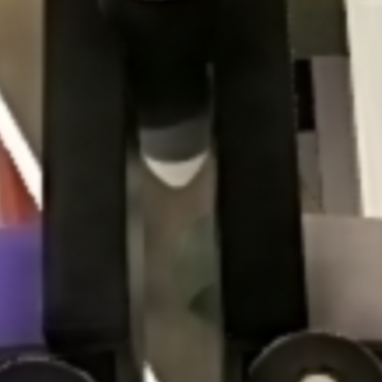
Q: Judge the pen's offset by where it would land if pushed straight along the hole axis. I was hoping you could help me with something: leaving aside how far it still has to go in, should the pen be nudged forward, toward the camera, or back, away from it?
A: forward
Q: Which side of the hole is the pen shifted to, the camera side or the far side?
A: The far side, 4.5 mm.
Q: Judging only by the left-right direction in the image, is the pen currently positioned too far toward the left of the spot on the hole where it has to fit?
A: Yes
